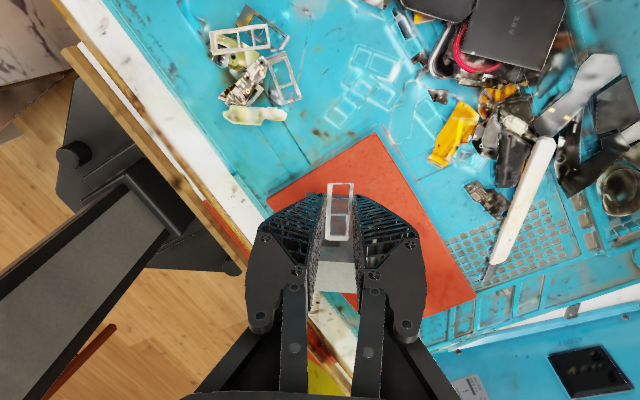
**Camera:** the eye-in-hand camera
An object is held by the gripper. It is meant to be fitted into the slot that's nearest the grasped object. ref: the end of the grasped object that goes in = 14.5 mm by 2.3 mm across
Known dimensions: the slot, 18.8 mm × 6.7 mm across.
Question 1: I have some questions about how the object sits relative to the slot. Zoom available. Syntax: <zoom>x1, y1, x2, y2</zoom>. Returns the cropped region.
<zoom>280, 150, 400, 270</zoom>
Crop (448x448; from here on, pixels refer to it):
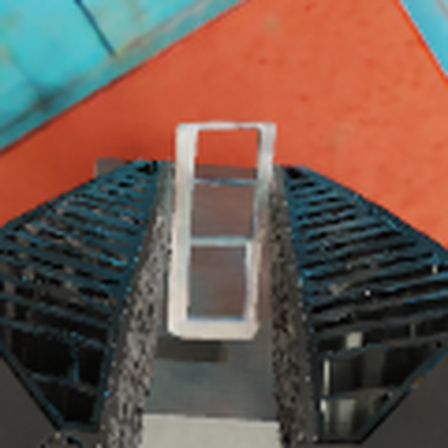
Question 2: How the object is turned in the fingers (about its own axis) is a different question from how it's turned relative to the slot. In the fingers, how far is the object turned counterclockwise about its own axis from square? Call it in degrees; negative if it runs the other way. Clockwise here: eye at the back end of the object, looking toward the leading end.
5
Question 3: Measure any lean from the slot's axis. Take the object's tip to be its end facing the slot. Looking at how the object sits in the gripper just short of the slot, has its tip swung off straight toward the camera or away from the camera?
Its tip has swung 4° toward the camera.
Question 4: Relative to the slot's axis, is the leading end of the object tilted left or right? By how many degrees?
right, 1 degree
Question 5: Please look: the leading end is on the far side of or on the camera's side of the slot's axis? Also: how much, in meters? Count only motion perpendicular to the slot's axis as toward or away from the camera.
camera's side, 0.006 m
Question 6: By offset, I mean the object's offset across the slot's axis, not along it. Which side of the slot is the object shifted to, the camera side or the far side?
The camera side, 6 mm.
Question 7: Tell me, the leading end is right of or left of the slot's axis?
right
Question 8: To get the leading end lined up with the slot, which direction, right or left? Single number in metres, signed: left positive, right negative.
0.006
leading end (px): (211, 335)
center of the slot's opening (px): (172, 348)
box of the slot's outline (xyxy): [116, 333, 230, 363]
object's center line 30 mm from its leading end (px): (223, 162)
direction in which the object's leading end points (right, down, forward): [-0.04, 0.91, 0.41]
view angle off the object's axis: 60 degrees
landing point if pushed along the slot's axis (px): (207, 372)
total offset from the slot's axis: 0.008 m
